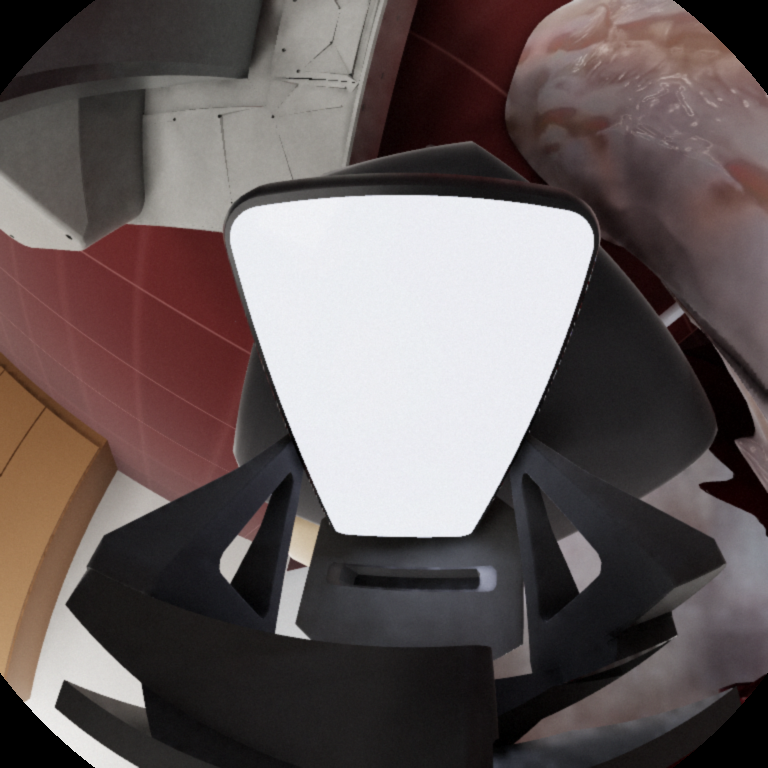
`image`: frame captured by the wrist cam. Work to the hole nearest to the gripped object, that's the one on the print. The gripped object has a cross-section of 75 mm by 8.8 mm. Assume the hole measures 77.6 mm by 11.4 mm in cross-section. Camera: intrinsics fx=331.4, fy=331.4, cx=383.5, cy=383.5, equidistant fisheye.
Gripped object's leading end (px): (403, 531)
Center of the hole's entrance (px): (405, 578)
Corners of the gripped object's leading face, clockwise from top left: (343, 521), (463, 524), (464, 537), (341, 535)
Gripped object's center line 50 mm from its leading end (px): (405, 490)
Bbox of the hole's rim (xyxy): [338, 565, 479, 589]
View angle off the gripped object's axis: 19 degrees
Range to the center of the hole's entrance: 18.4 cm
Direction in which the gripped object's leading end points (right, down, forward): [0.03, 0.71, 0.71]
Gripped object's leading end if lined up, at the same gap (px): (400, 574)
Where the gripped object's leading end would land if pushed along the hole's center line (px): (408, 537)
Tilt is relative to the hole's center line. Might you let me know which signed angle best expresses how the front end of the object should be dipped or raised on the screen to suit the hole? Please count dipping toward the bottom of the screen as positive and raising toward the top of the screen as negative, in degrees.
+4°
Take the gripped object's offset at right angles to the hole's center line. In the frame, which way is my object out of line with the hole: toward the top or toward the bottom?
top
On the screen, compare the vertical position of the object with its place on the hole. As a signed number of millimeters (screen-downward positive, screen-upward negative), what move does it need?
+24.5 mm
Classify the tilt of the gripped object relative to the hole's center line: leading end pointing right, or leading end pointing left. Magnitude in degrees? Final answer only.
Left, 17 degrees
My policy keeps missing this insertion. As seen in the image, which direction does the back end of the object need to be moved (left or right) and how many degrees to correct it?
Left, 17 degrees
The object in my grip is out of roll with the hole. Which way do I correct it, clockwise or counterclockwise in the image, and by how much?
Clockwise, by 5°.
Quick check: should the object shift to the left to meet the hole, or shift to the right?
It should shift to the left.
